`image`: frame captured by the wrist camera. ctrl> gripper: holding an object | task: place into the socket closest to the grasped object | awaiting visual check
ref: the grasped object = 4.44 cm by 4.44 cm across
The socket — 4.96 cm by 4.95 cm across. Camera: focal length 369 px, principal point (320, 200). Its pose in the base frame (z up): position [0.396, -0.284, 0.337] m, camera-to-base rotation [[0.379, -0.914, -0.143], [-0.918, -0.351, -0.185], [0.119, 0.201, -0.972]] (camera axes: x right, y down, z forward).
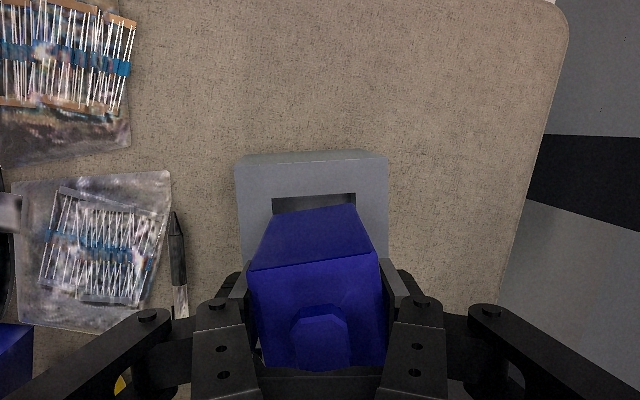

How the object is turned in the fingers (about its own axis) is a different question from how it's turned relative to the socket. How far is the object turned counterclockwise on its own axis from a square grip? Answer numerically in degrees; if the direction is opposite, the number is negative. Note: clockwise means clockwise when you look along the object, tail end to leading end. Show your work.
Across its leading end, its midline runs from (278, 253) to (358, 241)
Square in the fingers, that would run from (278, 248) to (359, 246)
So it's rolled about 8° counterclockwise
Answer: 8
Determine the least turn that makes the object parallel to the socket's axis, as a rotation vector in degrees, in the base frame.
[6, 2, 0]
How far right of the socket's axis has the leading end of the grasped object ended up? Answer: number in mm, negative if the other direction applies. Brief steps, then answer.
Leading end at (318, 247), socket at (316, 236)
Gap along the axis ≈ 17.6 mm
Pushed straight in, it lands at (315, 237)
Its miss has a component of 1.3 px left
Scale that way ≈ 1.69 px/mm
Offset = 1.3 / 1.69 = 0.8 mm
Answer: -0.8
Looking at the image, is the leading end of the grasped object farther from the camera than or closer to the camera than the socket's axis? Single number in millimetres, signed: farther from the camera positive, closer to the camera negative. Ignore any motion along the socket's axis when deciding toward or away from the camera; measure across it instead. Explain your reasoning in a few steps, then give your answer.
Leading end at (318, 247), socket at (316, 236)
Gap along the axis ≈ 17.6 mm
Pushed straight in, it lands at (315, 237)
Its miss has a component of 1.3 px farther from the camera
Scale that way ≈ 1.61 px/mm
Offset = 1.3 / 1.61 = 0.8 mm
Answer: 0.8
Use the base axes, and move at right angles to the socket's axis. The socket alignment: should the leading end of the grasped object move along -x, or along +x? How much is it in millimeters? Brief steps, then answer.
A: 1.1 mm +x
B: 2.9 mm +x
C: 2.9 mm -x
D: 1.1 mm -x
Move right ≈ 0.7 mm, along [0.66, -0.75, 0.00]
Move farther from the camera ≈ -0.8 mm, along [-0.75, -0.66, 0.00]
x: 0.7 × 0.66 + -0.8 × -0.75 = 1.1 mm
Answer: A
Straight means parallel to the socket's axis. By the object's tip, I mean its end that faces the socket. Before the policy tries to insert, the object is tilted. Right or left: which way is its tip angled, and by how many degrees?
Right, 6 degrees
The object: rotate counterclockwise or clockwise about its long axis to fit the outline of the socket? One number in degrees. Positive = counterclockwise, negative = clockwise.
-6
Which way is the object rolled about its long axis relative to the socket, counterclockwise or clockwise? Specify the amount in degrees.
counterclockwise, 6°
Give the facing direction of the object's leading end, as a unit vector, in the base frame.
[0.04, -0.10, -0.99]
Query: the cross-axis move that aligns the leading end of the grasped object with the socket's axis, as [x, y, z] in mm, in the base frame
[1.1, 0.0, 0.0]
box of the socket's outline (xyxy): [270, 192, 358, 278]
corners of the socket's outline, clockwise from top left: (270, 198), (355, 192), (358, 271), (277, 278)
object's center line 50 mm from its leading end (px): (320, 287)
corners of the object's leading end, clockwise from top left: (271, 214), (353, 201), (364, 278), (285, 290)
